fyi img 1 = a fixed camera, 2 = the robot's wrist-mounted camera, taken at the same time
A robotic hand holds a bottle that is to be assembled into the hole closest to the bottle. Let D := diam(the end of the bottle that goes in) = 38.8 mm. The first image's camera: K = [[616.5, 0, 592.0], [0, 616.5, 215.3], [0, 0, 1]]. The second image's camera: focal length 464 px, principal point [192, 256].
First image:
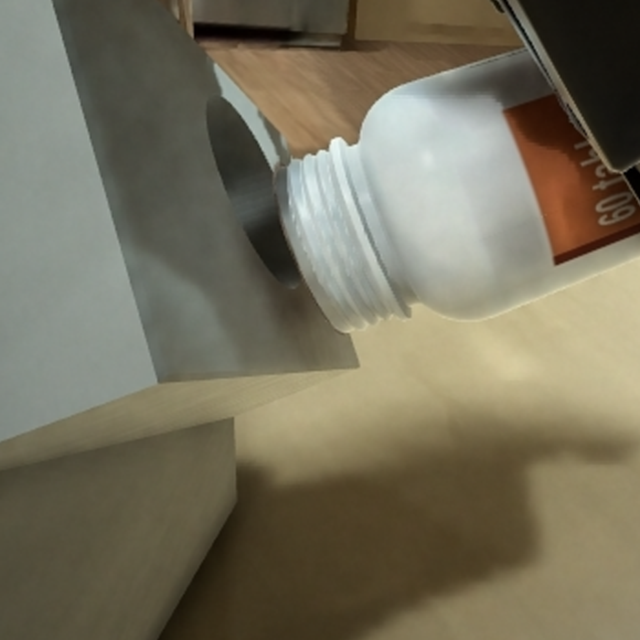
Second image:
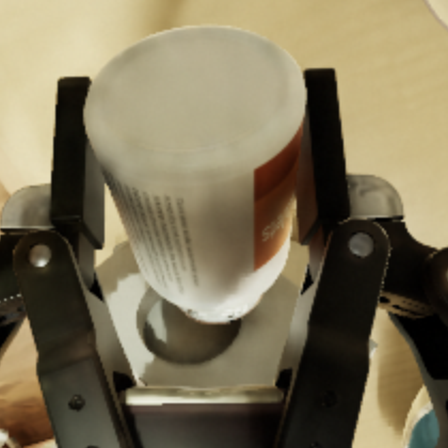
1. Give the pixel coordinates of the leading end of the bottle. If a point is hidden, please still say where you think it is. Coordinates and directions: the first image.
[313, 250]
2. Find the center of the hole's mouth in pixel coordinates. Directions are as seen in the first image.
[258, 193]
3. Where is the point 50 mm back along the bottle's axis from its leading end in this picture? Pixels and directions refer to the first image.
[548, 167]
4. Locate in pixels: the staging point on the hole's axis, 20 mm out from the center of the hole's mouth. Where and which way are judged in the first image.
[358, 162]
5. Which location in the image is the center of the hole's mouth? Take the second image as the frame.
[188, 313]
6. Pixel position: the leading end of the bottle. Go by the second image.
[216, 280]
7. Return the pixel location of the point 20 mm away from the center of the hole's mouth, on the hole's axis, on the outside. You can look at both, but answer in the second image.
[181, 287]
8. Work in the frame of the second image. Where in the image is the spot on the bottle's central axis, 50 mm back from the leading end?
[205, 194]
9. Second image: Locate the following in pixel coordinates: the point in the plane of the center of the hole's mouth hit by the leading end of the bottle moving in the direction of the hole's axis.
[218, 289]
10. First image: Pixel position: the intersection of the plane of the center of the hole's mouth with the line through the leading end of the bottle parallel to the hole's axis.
[279, 262]
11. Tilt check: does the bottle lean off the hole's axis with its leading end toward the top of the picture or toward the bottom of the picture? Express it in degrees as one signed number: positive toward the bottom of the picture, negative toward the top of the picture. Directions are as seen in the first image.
1
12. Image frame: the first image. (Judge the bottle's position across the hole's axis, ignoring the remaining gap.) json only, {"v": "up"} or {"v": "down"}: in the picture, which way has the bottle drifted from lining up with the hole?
{"v": "down"}
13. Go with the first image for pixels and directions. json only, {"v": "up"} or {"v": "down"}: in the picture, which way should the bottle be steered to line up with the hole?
{"v": "up"}
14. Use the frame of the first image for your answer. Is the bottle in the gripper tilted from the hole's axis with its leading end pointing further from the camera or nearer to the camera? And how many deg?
Further, 1°
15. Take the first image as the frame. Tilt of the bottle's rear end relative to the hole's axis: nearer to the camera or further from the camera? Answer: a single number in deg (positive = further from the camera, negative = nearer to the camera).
-1
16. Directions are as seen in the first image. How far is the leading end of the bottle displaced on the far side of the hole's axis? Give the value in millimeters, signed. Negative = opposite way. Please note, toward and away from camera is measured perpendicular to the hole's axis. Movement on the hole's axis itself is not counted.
-5.3
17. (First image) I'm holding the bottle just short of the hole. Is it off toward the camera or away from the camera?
It's off toward the camera.
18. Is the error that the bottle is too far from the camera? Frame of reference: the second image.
Yes
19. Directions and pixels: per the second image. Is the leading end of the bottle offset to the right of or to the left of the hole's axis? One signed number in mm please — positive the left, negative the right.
-12.8
